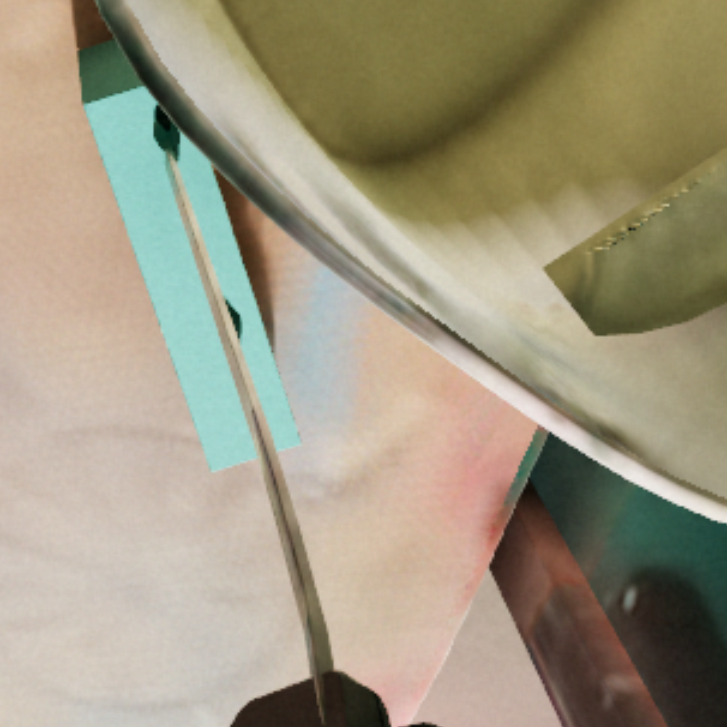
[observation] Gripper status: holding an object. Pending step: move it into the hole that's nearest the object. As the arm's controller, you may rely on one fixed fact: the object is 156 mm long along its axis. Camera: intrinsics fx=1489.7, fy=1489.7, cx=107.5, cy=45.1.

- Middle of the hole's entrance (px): (166, 134)
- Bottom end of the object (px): (170, 163)
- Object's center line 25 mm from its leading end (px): (186, 218)
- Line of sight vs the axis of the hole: 21 degrees
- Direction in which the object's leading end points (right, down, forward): [-0.06, -0.26, 0.96]
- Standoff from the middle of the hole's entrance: 1 mm
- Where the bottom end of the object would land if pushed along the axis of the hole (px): (169, 161)
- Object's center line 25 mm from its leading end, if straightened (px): (185, 222)

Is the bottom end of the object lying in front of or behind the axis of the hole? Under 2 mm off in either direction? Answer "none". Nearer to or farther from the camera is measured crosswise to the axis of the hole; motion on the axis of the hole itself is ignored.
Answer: Behind

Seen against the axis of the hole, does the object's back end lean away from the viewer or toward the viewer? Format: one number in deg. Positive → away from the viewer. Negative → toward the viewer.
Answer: -1

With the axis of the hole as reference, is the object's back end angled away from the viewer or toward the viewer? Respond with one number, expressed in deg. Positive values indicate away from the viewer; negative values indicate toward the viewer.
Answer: -1

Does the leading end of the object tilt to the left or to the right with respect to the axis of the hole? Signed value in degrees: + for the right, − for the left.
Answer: -1
